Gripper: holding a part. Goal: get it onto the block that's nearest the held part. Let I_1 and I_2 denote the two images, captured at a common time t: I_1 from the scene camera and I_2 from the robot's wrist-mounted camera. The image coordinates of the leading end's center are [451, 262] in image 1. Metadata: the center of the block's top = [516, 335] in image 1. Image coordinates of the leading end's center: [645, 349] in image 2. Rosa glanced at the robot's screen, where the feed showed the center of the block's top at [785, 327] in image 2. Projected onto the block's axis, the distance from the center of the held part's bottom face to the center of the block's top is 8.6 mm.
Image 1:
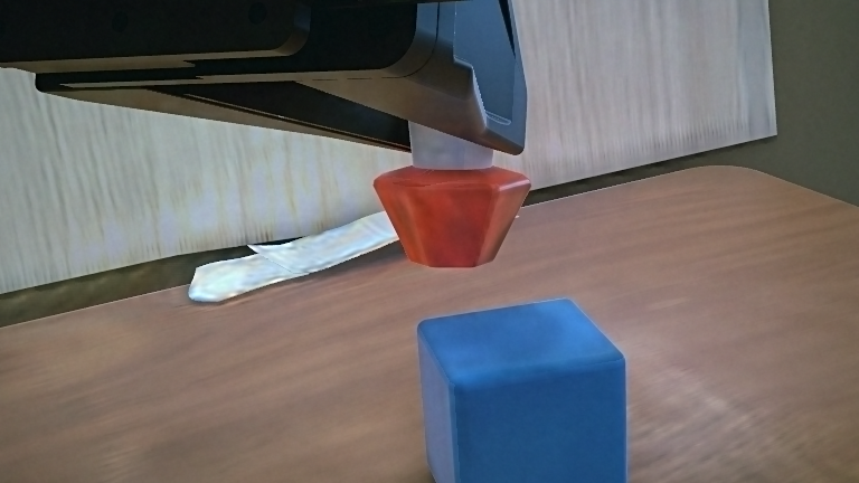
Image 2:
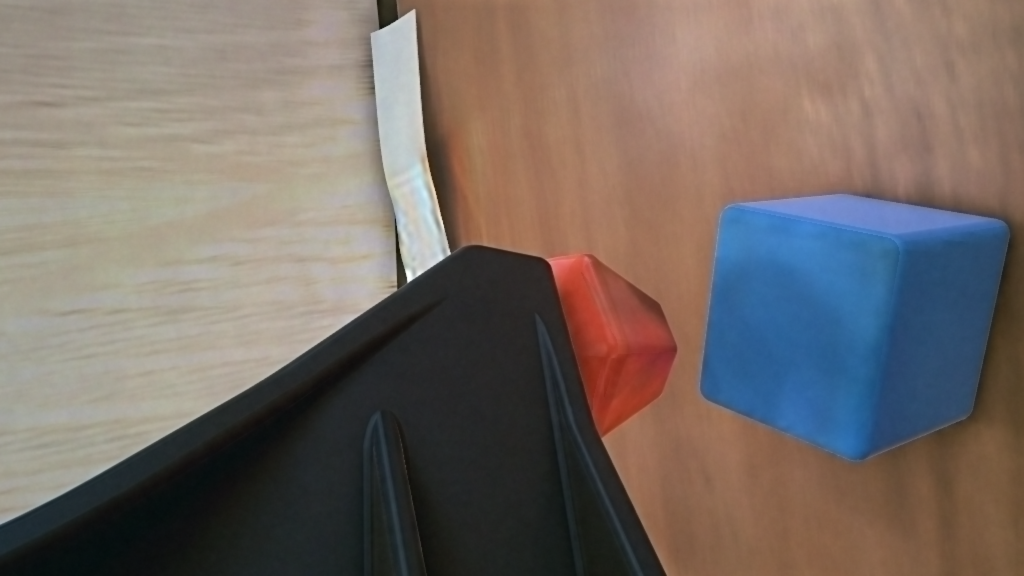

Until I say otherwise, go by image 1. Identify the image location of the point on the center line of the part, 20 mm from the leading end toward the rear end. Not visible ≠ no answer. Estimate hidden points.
[452, 154]
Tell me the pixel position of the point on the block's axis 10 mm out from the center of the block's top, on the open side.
[514, 282]
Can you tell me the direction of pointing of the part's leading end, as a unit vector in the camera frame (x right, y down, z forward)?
[0.00, 0.99, 0.15]
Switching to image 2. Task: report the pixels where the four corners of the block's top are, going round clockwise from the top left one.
[716, 200], [900, 239], [861, 469], [693, 398]
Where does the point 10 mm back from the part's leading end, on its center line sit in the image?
[588, 349]
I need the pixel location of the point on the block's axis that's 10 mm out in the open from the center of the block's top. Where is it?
[738, 338]
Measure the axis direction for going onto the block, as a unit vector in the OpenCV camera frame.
[0.78, -0.11, 0.61]
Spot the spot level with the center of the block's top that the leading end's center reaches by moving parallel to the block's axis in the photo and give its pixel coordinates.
[684, 340]
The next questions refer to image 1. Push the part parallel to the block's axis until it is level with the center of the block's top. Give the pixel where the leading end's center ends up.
[454, 304]
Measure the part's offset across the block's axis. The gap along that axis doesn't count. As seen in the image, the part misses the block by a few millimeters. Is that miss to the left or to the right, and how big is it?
To the left, 10.9 mm
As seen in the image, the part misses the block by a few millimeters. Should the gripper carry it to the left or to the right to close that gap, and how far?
To the right, 10.9 mm
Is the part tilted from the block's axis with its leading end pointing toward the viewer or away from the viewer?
toward
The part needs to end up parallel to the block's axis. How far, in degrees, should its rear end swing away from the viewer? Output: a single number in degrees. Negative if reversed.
-12
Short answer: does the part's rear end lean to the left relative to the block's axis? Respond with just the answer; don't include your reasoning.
no
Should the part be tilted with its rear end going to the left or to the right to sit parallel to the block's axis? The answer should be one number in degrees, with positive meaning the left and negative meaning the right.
4
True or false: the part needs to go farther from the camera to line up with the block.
False
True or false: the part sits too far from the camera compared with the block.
True
